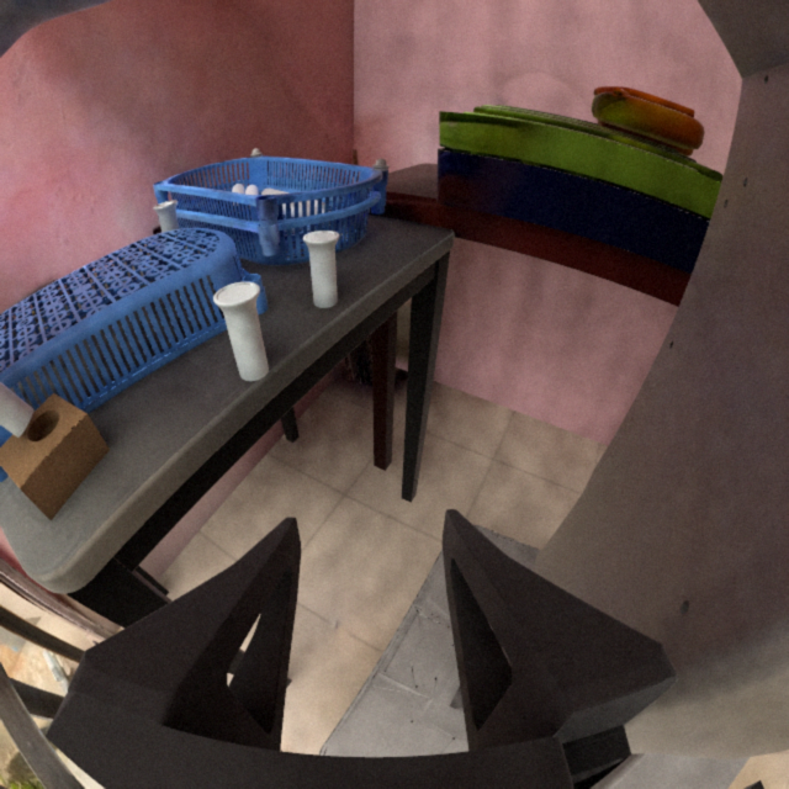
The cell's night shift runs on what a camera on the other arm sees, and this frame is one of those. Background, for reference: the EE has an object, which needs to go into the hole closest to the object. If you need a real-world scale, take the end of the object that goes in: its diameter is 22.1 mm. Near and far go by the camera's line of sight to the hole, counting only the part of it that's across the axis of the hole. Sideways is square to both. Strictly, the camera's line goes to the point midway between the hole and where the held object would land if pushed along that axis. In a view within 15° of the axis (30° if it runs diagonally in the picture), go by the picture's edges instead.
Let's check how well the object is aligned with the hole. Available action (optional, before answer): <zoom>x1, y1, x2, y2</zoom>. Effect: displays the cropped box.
<zoom>0, 340, 130, 470</zoom>
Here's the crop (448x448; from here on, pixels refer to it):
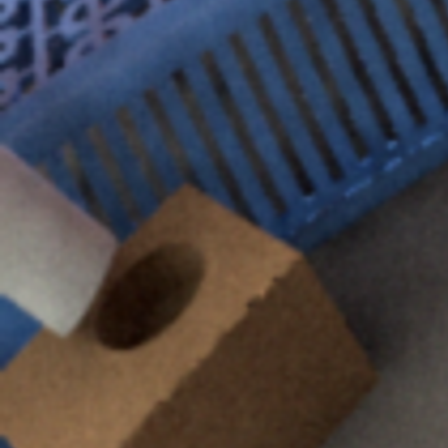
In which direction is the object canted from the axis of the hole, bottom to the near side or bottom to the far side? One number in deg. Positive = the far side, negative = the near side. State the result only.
-15
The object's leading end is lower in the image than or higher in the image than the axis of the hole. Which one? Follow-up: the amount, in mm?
lower, 9.5 mm
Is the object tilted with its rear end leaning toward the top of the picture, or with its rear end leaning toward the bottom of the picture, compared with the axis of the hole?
down
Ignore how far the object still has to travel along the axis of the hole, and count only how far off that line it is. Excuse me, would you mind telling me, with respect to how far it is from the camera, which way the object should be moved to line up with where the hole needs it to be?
Nearer the camera
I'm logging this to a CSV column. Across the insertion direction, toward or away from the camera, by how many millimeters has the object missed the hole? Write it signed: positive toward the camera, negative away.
-8.1
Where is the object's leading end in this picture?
[88, 286]
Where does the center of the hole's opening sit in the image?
[149, 294]
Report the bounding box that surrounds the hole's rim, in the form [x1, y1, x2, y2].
[95, 241, 206, 350]
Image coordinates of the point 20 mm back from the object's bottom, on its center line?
[11, 227]
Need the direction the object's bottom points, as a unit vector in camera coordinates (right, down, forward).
[0.34, 0.56, 0.75]
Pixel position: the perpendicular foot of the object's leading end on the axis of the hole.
[134, 271]
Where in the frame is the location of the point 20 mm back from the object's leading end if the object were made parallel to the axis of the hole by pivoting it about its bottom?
[36, 207]
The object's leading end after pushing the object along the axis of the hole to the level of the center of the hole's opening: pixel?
[104, 309]
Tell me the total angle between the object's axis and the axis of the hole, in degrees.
24 degrees
